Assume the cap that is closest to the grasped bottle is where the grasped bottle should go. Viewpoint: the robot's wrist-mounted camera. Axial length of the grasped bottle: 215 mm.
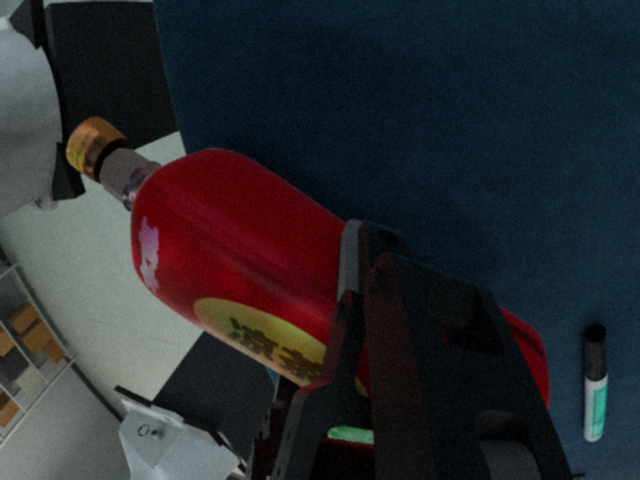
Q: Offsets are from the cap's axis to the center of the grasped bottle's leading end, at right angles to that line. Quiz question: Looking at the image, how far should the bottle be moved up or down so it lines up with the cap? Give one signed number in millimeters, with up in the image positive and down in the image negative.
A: +2 mm

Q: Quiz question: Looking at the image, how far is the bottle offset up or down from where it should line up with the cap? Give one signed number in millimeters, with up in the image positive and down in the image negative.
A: -2 mm

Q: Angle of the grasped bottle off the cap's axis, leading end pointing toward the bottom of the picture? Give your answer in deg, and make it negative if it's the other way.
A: 1

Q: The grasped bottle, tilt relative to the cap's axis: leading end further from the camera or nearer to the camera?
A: further

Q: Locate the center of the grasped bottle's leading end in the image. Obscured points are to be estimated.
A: (117, 169)

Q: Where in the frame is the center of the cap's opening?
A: (112, 161)

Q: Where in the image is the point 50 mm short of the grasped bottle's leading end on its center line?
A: (182, 215)

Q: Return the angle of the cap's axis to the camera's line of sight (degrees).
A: 55 degrees

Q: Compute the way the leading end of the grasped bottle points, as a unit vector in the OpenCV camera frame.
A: [-0.85, -0.51, 0.13]

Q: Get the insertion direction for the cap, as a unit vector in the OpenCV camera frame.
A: [-0.84, -0.55, -0.04]

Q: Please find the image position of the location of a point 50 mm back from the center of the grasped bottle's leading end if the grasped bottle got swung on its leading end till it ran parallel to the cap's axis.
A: (188, 220)

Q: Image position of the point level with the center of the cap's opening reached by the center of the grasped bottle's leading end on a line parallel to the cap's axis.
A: (110, 163)
